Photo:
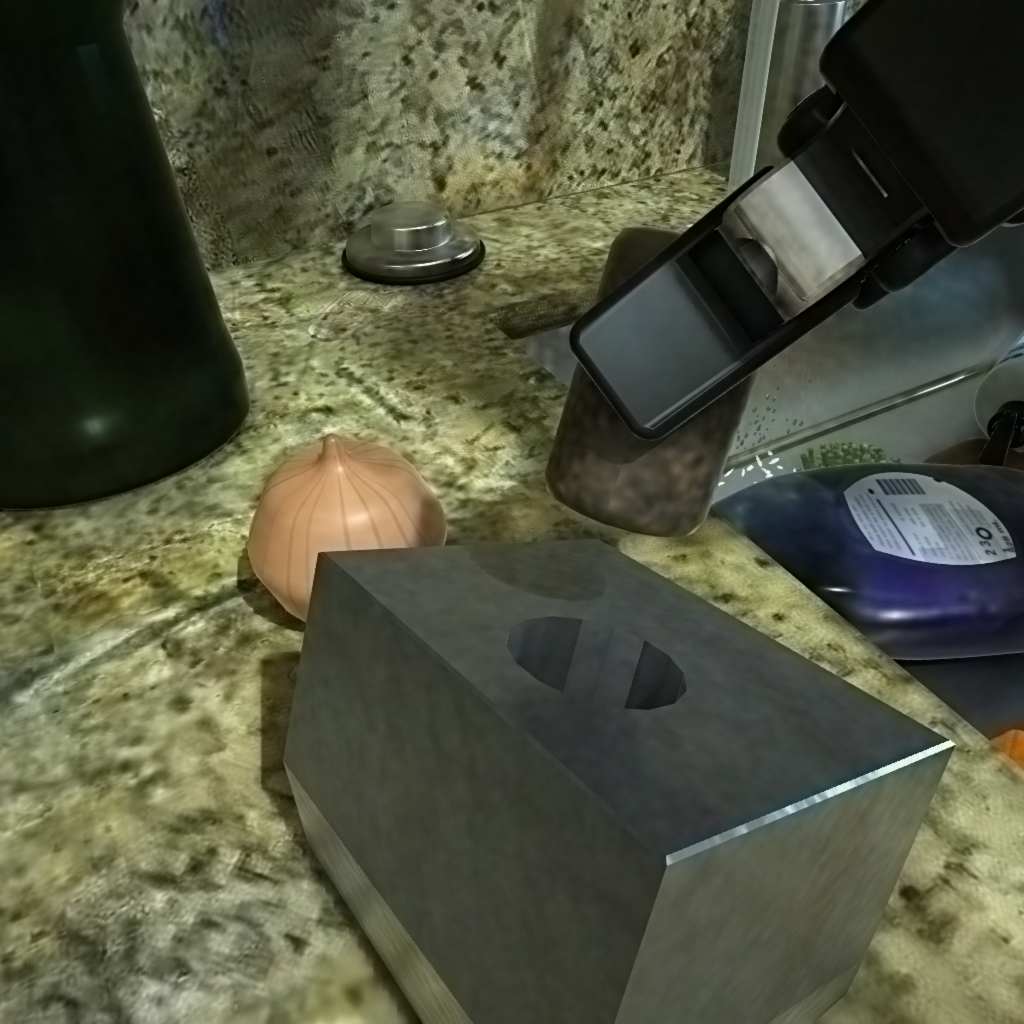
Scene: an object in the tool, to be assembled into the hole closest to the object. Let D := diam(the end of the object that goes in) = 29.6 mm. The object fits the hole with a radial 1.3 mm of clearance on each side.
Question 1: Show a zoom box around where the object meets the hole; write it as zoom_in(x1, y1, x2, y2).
zoom_in(360, 360, 850, 850)
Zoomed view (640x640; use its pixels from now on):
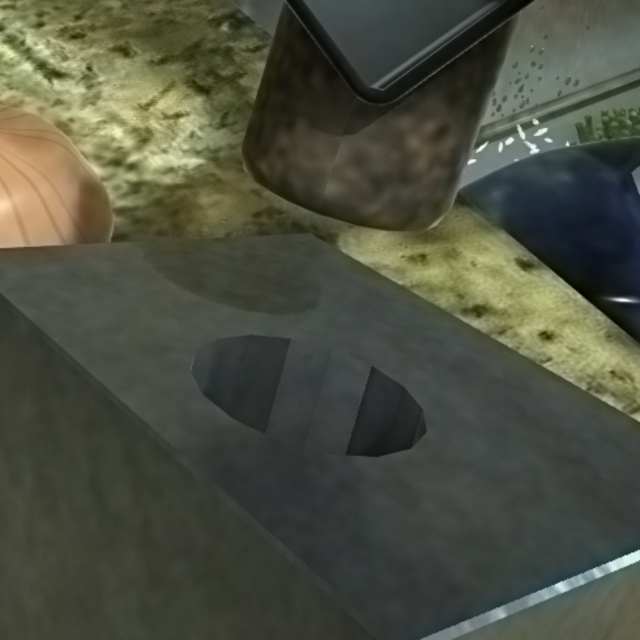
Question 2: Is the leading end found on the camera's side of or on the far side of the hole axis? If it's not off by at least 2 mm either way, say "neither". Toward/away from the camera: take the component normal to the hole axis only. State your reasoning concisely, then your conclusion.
Leading end at [337, 201], hole at [308, 390]
Gap along the axis ≈ 23.5 mm
Pushed straight in, it lands at [295, 354]
Its miss has a component of 31.0 px away from the camera
Scale that way ≈ 2.93 px/mm
Offset = 31.0 / 2.93 = 10.6 mm
So: Far side
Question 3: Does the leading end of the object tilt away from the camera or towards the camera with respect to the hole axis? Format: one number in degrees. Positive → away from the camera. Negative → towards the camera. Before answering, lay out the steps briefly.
Leading end at [337, 201]
10 mm back along its center line: [359, 132]
If it were straight, that would be at [356, 131]
The difference has a component of 0.4 px away from the camera
At about 1.48 px/mm, that's 0.4 / 1.48 = 0.3 mm
Its tail end leans asin(0.3 / 10) = 2° that way, so its leading end points towards the camera
So: -2
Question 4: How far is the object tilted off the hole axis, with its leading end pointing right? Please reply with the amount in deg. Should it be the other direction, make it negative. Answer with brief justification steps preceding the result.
Leading end at [337, 201]
10 mm back along its center line: [359, 132]
If it were straight, that would be at [356, 131]
The difference has a component of 3.0 px right
At about 7.48 px/mm, that's 3.0 / 7.48 = 0.4 mm
Its tail end leans asin(0.4 / 10) = 2° that way, so its leading end points left
So: -2
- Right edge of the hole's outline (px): [429, 426]
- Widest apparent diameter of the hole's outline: 244 px
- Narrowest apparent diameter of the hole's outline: 103 px
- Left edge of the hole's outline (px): [191, 355]
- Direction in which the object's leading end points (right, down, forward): [-0.26, 0.93, 0.27]
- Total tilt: 3 degrees
